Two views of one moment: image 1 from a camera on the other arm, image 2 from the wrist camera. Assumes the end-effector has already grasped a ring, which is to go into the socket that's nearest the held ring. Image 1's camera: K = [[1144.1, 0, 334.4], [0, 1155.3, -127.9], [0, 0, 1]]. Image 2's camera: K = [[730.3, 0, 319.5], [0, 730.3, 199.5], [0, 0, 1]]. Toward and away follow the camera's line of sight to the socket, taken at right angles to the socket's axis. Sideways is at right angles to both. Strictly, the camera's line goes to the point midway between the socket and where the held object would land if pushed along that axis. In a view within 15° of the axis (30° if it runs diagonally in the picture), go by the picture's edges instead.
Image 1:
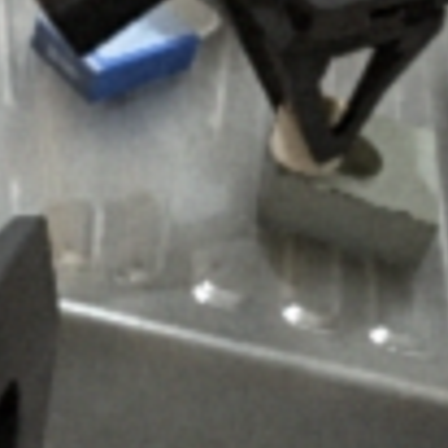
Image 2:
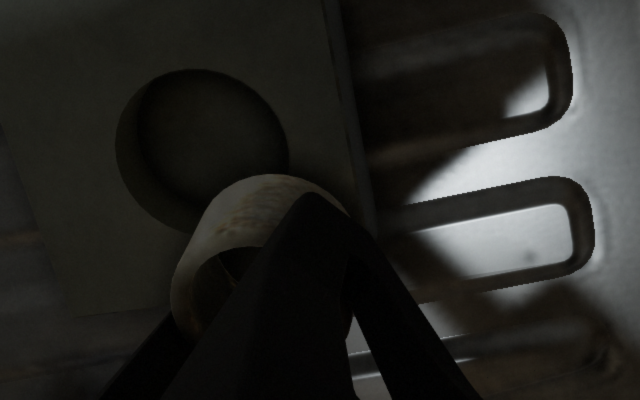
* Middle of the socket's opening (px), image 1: [347, 152]
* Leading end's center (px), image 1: [305, 151]
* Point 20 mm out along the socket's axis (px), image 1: [364, 114]
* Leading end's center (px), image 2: [279, 244]
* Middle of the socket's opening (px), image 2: [201, 156]
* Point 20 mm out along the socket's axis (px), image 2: [170, 198]
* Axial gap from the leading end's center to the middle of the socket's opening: 1.4 mm
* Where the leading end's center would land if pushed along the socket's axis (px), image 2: [280, 240]
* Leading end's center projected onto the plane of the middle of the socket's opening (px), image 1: [304, 154]
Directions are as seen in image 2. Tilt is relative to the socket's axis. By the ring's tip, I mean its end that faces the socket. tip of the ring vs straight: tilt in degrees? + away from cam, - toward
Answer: -6°
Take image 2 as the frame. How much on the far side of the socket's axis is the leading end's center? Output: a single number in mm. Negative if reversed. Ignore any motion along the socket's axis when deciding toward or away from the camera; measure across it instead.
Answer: 8.2
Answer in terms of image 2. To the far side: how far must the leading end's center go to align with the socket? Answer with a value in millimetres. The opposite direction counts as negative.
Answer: -8.2
